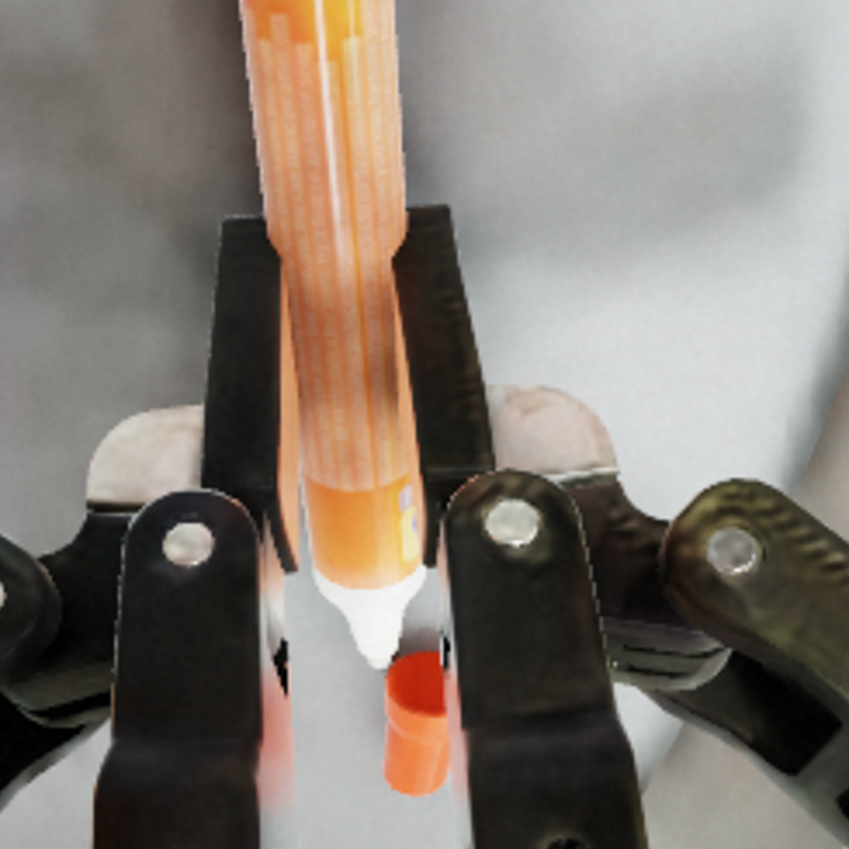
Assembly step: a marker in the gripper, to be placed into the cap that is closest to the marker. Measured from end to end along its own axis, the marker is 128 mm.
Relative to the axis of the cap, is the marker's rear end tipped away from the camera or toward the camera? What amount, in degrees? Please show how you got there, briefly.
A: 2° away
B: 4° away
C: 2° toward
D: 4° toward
If it were straight, the marker would be seen about 40° from end-on
It's seen about 36° from end-on
Its rear end leans 40 - 36 = 4° toward the camera, so its leading end points away from the camera
So: D
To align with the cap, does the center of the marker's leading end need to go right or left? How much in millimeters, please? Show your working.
Leading end at (379, 662), cap at (431, 682)
Gap along the axis ≈ 1.7 mm
Pushed straight in, it lands at (379, 668)
Its miss has a component of 53.8 px left
Scale that way ≈ 6.36 px/mm
Offset = 53.8 / 6.36 = 8.5 mm
So: 8.5 mm right
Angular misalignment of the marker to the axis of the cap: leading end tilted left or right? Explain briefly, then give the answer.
Leading end at (379, 662)
50 mm back along its center line: (357, 440)
If it were straight, that would be at (407, 423)
The difference has a component of 45.6 px left
At about 7.7 px/mm, that's 45.6 / 7.7 = 5.9 mm
Its rear end leans asin(5.9 / 50) = 7° that way, so its leading end points right
So: right
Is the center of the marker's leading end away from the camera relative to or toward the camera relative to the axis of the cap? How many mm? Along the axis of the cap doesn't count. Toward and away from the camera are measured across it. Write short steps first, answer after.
Leading end at (379, 662), cap at (431, 682)
Gap along the axis ≈ 1.7 mm
Pushed straight in, it lands at (379, 668)
Its miss has a component of 8.1 px away from the camera
Scale that way ≈ 4.56 px/mm
Offset = 8.1 / 4.56 = 1.8 mm
So: 1.8 mm away
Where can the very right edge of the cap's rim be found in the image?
(471, 686)
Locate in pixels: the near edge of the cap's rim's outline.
(427, 712)
